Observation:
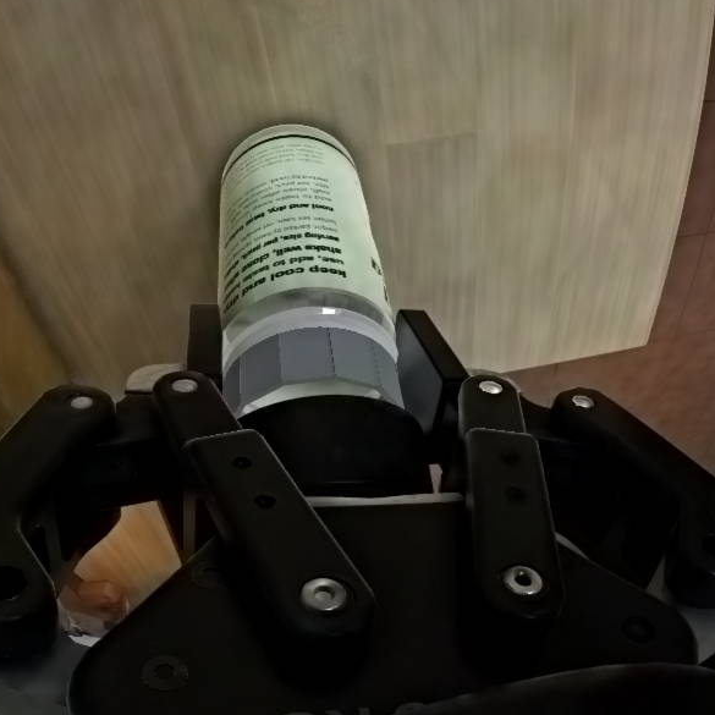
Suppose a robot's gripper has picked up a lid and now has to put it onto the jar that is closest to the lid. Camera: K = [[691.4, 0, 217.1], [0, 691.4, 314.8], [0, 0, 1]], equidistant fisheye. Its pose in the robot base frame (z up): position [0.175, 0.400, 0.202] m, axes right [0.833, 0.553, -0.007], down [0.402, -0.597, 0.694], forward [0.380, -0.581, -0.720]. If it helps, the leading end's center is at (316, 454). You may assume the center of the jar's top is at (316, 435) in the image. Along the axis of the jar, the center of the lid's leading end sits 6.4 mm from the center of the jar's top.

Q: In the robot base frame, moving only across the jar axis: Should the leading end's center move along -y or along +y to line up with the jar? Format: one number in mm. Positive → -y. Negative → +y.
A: 1.2
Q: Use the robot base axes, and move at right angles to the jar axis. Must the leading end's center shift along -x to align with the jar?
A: No
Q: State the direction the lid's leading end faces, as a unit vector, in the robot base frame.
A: [-0.07, 0.07, -0.99]
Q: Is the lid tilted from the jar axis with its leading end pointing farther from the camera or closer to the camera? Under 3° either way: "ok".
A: Closer
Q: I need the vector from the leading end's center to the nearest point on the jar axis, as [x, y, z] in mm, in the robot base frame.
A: [1.6, -1.2, 0.0]
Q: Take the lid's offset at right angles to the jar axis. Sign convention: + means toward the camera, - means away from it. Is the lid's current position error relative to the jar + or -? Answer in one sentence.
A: The error is +.
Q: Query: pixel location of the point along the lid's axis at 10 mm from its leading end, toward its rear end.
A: (320, 494)
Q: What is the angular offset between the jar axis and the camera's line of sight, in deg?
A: 54°
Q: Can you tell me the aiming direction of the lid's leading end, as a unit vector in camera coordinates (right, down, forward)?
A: [-0.01, -0.76, 0.65]
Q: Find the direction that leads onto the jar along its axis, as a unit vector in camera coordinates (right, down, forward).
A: [0.01, -0.69, 0.72]
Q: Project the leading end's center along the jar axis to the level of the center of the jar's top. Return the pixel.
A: (314, 431)
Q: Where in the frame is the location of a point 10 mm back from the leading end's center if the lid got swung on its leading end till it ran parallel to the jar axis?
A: (320, 492)
